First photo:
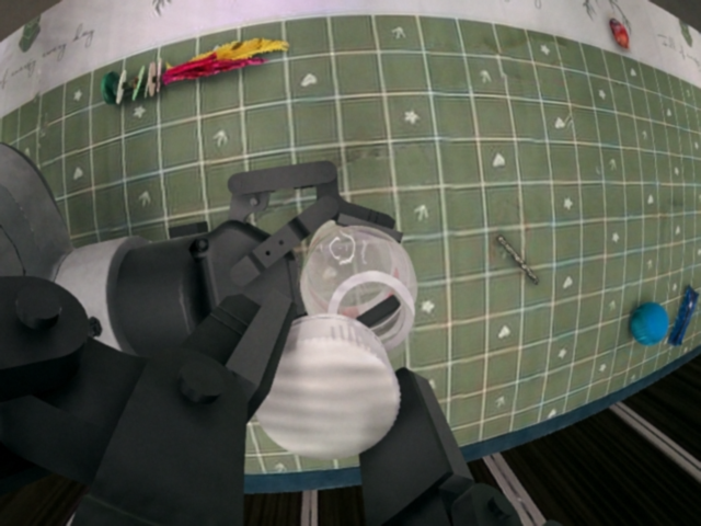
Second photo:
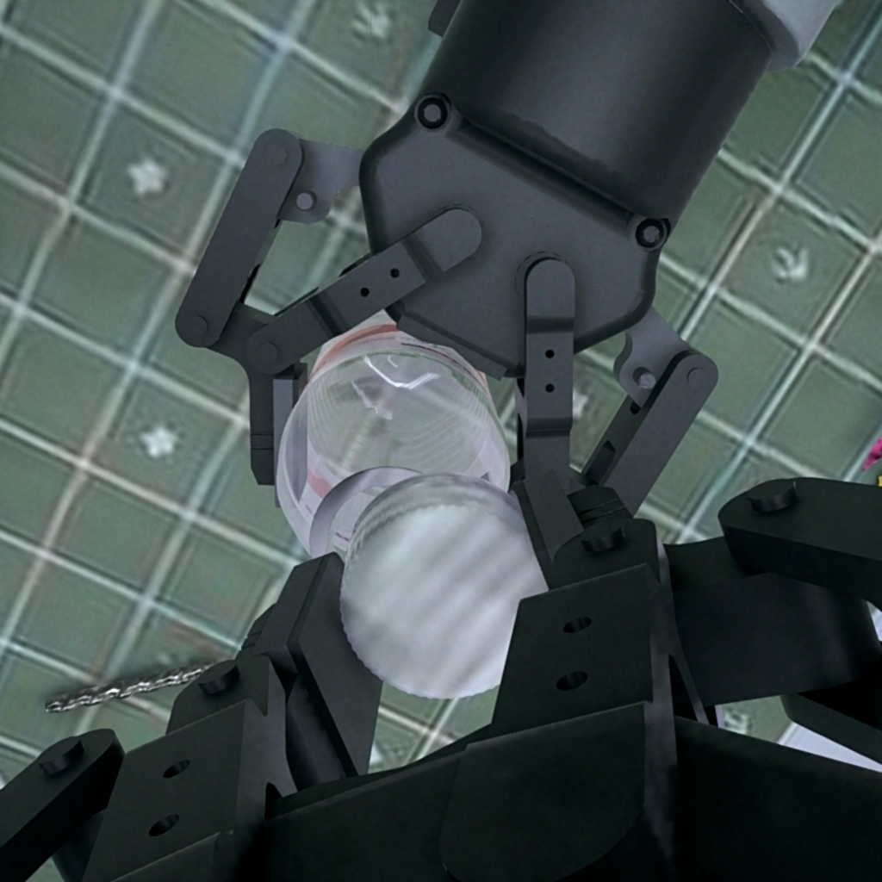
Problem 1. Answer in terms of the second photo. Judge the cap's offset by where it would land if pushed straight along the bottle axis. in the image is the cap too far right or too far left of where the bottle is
too far right

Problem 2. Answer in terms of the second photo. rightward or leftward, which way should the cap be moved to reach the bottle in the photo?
leftward

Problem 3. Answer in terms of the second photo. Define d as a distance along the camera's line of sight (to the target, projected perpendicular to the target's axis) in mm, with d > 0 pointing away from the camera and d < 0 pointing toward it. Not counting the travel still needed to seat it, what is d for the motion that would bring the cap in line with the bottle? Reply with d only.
15

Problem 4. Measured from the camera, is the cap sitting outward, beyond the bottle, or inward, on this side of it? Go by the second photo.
Inward

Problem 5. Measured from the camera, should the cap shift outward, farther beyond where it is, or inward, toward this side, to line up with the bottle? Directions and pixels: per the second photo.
Outward
